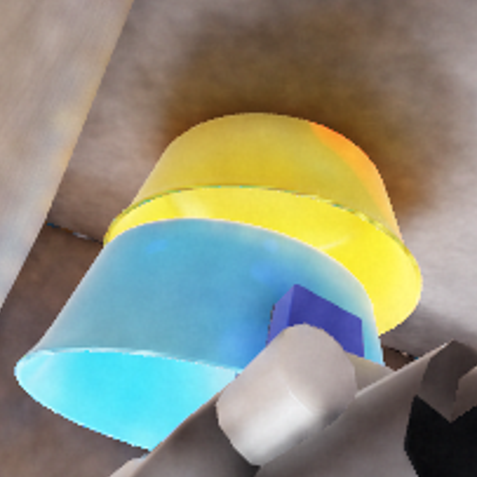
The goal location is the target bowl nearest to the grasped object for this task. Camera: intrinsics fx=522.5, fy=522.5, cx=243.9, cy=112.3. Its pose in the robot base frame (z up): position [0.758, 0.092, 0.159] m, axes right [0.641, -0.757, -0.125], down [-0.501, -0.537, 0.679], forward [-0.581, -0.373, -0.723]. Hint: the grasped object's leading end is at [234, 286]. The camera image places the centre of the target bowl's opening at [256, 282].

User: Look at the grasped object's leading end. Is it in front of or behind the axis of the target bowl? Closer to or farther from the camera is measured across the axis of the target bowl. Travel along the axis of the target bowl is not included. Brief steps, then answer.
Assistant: Leading end at [234, 286], target bowl at [256, 282]
Gap along the axis ≈ 6.2 mm
Pushed straight in, it lands at [236, 271]
Its miss has a component of 7.7 px toward the viewer
Scale that way ≈ 1.37 px/mm
Offset = 7.7 / 1.37 = 5.6 mm
Final answer: In front
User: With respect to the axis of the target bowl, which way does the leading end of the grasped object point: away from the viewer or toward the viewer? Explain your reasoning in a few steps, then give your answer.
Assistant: Leading end at [234, 286]
30 mm back along its center line: [216, 374]
If it were straight, that would be at [221, 373]
The difference has a component of 2.1 px away from the viewer
At about 1.19 px/mm, that's 2.1 / 1.19 = 1.8 mm
Its rear end leans asin(1.8 / 30) = 3° that way, so its leading end points toward the viewer
Final answer: Toward
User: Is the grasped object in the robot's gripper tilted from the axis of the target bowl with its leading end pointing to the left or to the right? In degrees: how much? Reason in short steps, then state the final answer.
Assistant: Leading end at [234, 286]
30 mm back along its center line: [216, 374]
If it were straight, that would be at [221, 373]
The difference has a component of 4.4 px to the left
At about 3.13 px/mm, that's 4.4 / 3.13 = 1.4 mm
Its rear end leans asin(1.4 / 30) = 3° that way, so its leading end points to the right
Final answer: Right, 3 degrees
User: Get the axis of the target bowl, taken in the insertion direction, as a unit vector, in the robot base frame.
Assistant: [0.00, 0.00, -1.00]
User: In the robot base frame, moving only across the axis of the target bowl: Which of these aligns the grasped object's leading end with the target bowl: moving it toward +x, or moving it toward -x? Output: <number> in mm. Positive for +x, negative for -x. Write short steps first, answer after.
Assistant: Move to the right ≈ 8.0 mm, along [0.60, -0.80, 0.00]
Move away from the viewer ≈ 5.6 mm, along [-0.80, -0.60, 0.00]
x: 8.0 × 0.6 + 5.6 × -0.8 = 0.3 mm
Final answer: 0.3
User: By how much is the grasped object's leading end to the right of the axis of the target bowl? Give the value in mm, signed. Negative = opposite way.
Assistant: -8.0
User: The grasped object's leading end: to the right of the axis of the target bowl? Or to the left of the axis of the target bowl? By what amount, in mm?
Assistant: Left, 8.0 mm
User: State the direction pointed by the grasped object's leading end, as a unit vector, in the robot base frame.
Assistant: [0.08, 0.00, -1.00]
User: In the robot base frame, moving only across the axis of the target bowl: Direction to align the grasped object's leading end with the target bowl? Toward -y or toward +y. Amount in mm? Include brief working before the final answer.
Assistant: Move to the right ≈ 8.0 mm, along [0.60, -0.80, 0.00]
Move away from the viewer ≈ 5.6 mm, along [-0.80, -0.60, 0.00]
y: 8.0 × -0.8 + 5.6 × -0.6 = -9.8 mm
Final answer: -y, 9.8 mm
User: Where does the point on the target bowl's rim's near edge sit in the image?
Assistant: [272, 188]
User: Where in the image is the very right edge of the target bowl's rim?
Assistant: [408, 304]
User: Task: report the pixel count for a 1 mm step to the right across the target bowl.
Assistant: 2.7
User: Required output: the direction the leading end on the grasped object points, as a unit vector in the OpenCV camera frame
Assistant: [0.18, -0.71, 0.68]
